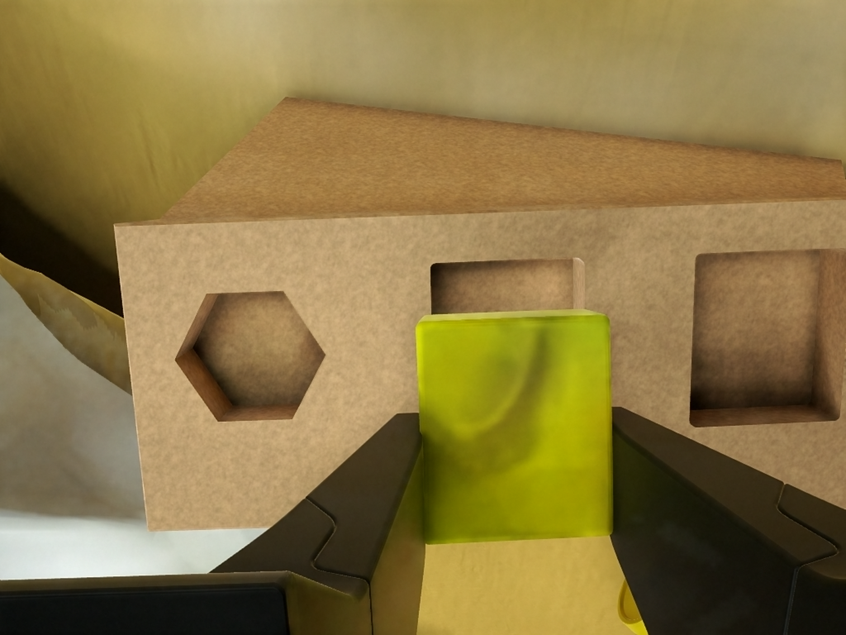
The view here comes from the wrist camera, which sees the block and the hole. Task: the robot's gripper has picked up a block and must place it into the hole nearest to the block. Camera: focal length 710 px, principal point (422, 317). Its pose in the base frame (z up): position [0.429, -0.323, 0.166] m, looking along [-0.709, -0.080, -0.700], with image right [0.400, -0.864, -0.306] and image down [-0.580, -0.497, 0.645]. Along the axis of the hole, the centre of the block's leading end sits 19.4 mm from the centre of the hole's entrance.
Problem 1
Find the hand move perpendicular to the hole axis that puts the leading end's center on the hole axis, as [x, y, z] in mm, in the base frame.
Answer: [4.9, 0.8, -3.7]
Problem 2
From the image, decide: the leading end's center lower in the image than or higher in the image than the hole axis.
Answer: Lower
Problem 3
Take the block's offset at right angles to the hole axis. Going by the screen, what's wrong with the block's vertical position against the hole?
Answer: It's low
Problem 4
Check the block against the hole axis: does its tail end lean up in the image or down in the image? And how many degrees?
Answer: Up, 4°
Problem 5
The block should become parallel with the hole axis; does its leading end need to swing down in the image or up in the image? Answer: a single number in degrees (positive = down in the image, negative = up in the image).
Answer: -4
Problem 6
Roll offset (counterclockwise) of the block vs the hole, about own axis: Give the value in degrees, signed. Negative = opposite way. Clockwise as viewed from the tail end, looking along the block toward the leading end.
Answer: 0
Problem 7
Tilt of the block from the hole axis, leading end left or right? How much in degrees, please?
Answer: Left, 1°
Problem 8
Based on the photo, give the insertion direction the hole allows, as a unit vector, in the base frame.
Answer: [-0.60, 0.00, -0.80]
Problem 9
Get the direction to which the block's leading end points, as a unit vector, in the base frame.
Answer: [-0.65, -0.03, -0.76]
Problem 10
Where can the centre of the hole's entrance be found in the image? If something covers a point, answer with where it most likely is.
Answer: (508, 348)
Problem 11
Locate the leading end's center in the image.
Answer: (505, 408)
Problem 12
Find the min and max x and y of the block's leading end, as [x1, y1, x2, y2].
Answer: [419, 307, 590, 505]
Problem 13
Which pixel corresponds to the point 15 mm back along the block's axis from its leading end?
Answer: (518, 431)
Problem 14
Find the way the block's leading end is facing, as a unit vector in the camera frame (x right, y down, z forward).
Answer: [0.00, -0.10, 1.00]
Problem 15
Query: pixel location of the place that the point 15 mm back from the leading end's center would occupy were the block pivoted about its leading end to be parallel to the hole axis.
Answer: (516, 439)
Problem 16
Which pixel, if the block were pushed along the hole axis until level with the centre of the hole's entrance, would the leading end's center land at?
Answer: (494, 377)
